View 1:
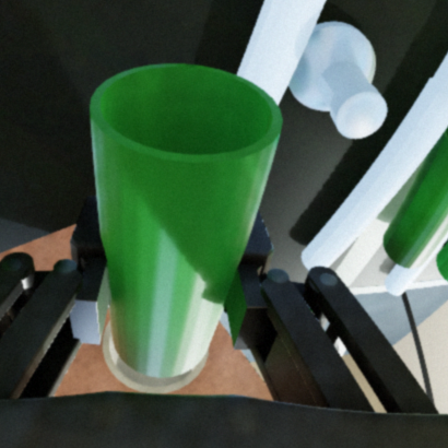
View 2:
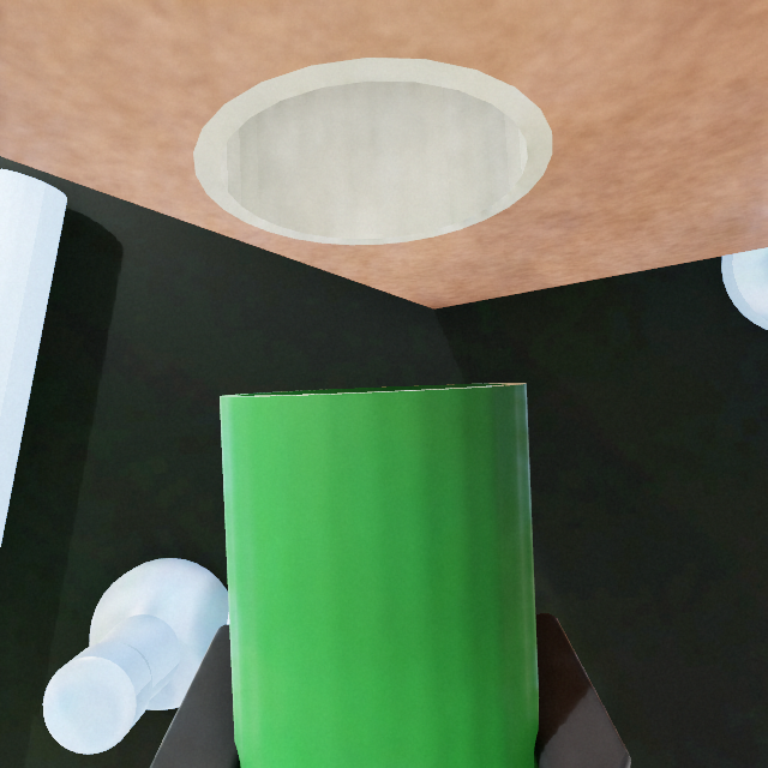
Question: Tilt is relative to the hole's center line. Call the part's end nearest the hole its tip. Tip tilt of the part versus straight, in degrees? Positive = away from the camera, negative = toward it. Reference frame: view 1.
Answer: -4°
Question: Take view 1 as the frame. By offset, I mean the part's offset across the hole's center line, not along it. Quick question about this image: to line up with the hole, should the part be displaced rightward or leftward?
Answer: It should be displaced leftward.
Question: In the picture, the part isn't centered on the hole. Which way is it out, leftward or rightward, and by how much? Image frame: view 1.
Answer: Rightward, 1 mm
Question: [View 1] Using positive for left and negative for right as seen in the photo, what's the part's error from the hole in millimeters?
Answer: -1 mm
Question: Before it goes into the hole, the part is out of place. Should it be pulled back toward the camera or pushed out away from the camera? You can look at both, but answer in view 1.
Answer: Pushed out
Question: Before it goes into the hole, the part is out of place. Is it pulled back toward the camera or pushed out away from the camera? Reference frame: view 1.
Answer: Pulled back
